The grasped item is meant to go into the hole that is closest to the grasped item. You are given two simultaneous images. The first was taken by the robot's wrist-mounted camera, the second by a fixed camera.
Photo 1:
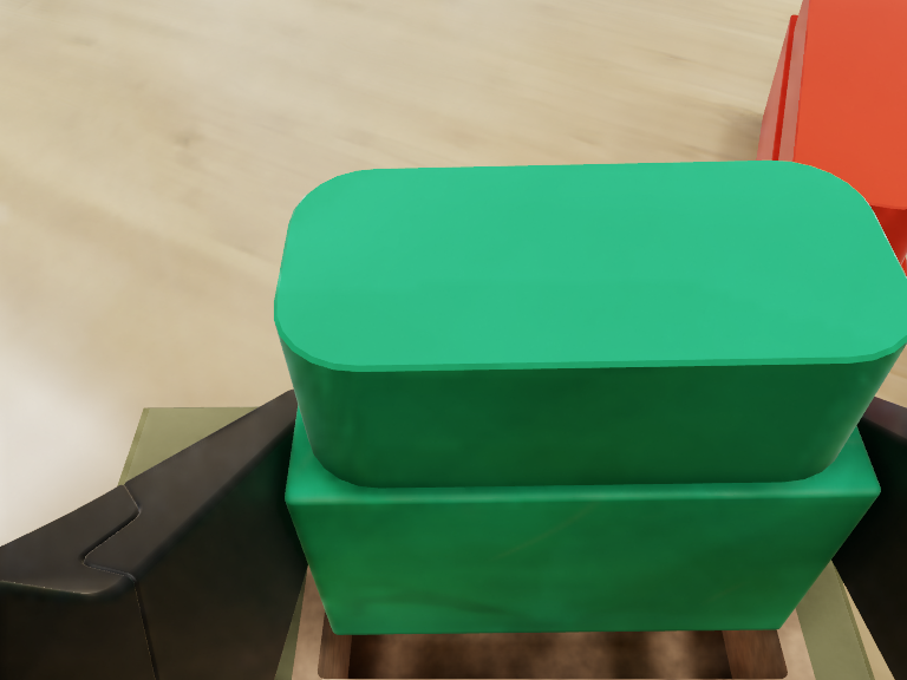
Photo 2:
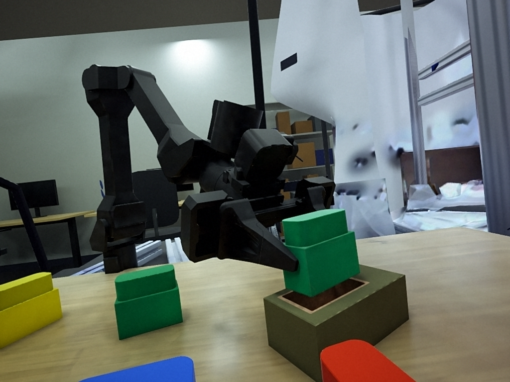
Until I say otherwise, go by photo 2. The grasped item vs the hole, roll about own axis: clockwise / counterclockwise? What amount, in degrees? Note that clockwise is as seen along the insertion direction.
1° counterclockwise
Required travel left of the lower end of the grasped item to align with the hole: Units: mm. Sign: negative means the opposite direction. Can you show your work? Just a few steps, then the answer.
Lower end at (323, 280), hole at (324, 289)
Gap along the axis ≈ 9.0 mm
Pushed straight in, it lands at (324, 290)
Its miss has a component of 0.3 px right
Scale that way ≈ 1.17 px/mm
Offset = 0.3 / 1.17 = 0.3 mm
=> 0.3
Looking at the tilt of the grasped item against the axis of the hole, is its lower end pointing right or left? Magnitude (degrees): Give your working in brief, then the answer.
Lower end at (323, 280)
50 mm back along its center line: (315, 223)
If it were straight, that would be at (317, 224)
The difference has a component of 2.3 px left
At about 1.17 px/mm, that's 2.3 / 1.17 = 2.0 mm
Its top leans asin(2.0 / 50) = 2° that way, so its lower end points right
=> 2° right
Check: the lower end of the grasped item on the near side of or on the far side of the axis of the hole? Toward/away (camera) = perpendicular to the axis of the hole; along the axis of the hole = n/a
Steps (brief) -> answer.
Photo 2: lower end at (323, 280), hole at (324, 289)
Photo 1: lower end at (547, 530), hole at (543, 563)
Let g be the gap along the axis, d the offset away from photo 2's camera, and s the offset to the right in photo 2
s ≈ 0.3 mm
In photo 2 it looks 7.9 mm out along the axis: 0.91 g + 0.41 d = 7.9
In photo 1 it looks 4.9 mm out along the axis: 0.47 g - 0.7 d + 0.54 s = 4.9
Solving: g = 9.0 mm, d = -0.7 mm
=> near side
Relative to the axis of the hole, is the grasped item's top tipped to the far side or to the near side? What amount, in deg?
1° to the far side
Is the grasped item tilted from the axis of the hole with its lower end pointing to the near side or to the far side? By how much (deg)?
1° to the near side
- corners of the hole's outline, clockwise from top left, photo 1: (342, 469), (733, 466), (789, 678), (316, 678)
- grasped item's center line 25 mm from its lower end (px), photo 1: (560, 439)
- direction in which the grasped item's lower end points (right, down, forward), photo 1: [0.02, 0.65, 0.76]
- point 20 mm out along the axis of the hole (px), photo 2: (322, 267)
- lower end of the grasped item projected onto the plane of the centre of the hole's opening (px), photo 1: (545, 559)
